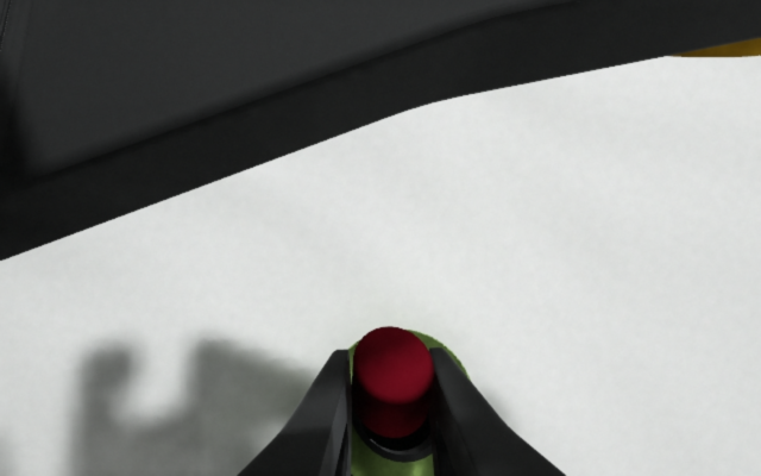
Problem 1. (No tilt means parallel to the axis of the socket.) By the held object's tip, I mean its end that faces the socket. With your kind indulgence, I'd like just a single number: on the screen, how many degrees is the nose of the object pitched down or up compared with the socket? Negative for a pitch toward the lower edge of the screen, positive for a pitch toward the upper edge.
-13°

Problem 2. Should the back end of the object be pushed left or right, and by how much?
Left, 2°

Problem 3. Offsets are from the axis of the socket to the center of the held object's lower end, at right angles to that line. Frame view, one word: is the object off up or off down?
up

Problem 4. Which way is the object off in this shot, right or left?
It's off to the left.

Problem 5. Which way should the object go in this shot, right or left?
It should go right.
